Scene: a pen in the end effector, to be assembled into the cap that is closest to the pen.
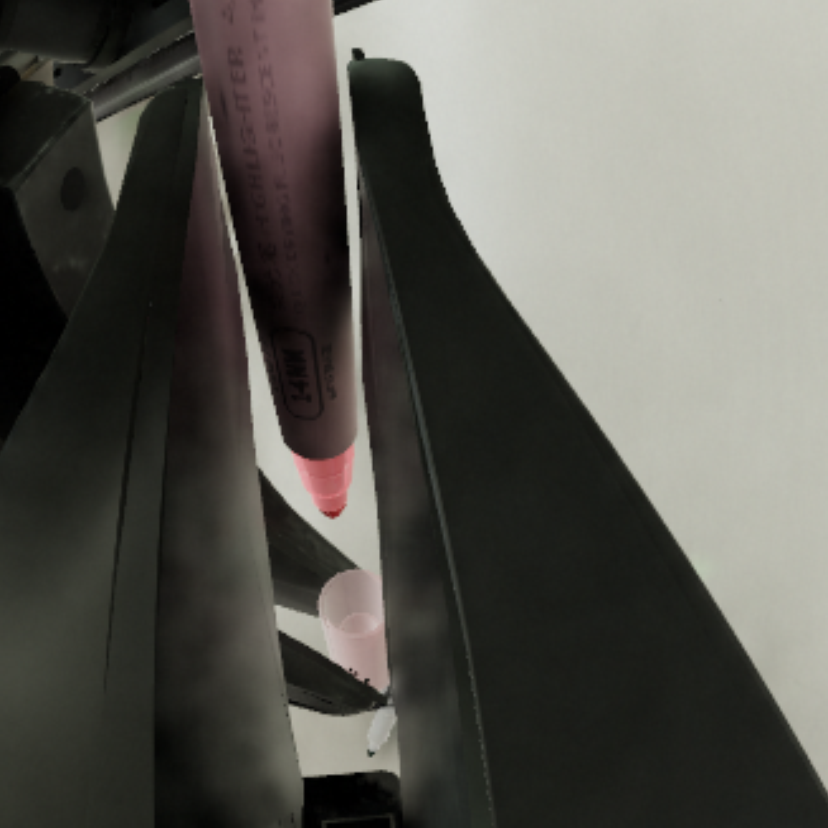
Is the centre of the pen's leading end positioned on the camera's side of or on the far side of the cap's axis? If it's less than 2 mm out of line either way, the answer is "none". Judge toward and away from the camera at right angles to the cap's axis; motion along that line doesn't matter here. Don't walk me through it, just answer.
Far side
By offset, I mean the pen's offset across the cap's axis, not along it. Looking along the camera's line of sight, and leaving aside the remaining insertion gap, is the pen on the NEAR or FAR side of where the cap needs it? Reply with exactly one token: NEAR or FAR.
FAR
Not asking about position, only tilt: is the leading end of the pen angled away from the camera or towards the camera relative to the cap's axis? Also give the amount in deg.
Away, 0.2 degrees
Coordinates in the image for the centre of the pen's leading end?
(331, 514)
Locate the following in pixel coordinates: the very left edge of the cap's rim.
(323, 607)
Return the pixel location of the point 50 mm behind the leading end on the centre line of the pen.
(302, 315)
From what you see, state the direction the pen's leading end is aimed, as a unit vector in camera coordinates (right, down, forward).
[0.07, 0.72, 0.69]
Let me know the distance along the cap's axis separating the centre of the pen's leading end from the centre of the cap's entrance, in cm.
0.1 cm
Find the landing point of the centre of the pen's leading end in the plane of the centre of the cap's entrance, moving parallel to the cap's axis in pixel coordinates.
(332, 517)
